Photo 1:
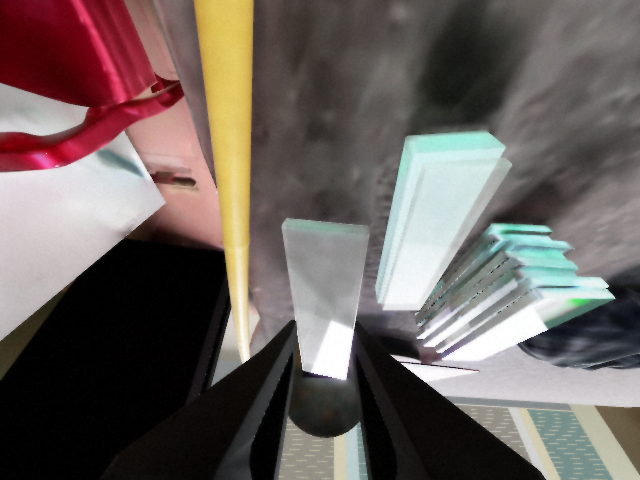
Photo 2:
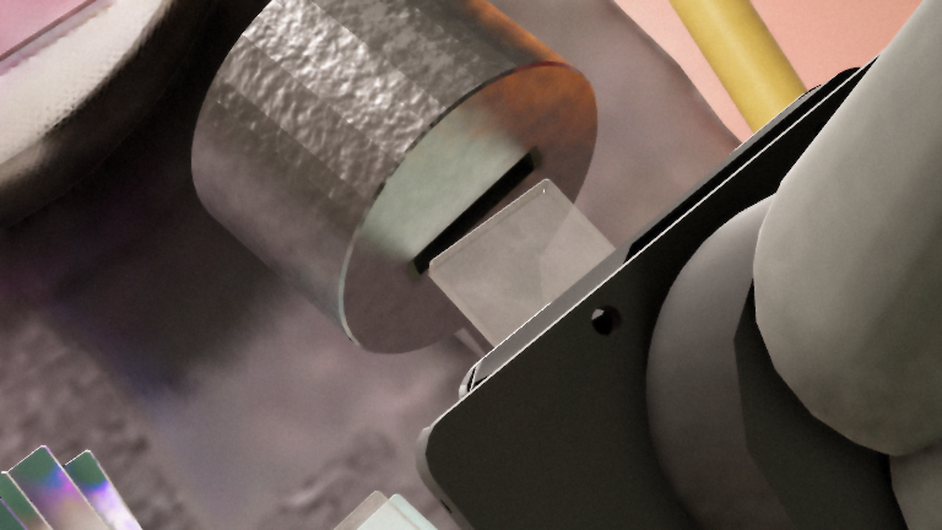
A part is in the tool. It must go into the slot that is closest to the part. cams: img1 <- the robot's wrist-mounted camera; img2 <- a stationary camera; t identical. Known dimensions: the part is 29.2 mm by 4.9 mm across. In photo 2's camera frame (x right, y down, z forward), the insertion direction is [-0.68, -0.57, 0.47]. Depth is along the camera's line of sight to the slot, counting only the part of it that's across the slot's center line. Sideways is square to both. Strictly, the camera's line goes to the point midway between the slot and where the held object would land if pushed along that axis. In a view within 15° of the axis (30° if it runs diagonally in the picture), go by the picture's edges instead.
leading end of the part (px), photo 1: [324, 371]
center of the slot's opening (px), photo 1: [324, 372]
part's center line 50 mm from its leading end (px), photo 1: [324, 332]
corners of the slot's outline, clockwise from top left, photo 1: [303, 366], [346, 367], [347, 377], [302, 377]
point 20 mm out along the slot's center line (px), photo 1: [322, 365]
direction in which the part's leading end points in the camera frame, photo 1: [0.01, 0.80, 0.60]
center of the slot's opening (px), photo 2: [474, 213]
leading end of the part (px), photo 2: [487, 224]
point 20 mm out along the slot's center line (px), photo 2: [549, 274]
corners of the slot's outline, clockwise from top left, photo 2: [412, 259], [529, 151], [534, 168], [419, 276]
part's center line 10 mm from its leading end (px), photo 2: [522, 262]
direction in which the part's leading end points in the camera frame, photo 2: [-0.65, -0.70, 0.31]
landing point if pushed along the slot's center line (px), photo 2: [473, 213]
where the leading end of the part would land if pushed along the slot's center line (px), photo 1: [325, 372]
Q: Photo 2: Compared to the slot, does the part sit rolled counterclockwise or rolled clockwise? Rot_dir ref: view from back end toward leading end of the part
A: clockwise
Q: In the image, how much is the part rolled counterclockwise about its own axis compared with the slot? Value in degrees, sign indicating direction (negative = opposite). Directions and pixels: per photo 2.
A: -9
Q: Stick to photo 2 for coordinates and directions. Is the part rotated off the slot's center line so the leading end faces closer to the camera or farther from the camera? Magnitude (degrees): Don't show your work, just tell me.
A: closer, 10°
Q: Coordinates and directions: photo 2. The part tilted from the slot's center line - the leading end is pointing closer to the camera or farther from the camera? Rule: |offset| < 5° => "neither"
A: closer
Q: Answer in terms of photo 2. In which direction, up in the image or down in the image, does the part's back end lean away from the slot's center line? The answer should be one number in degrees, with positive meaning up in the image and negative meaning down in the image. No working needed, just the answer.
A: -7
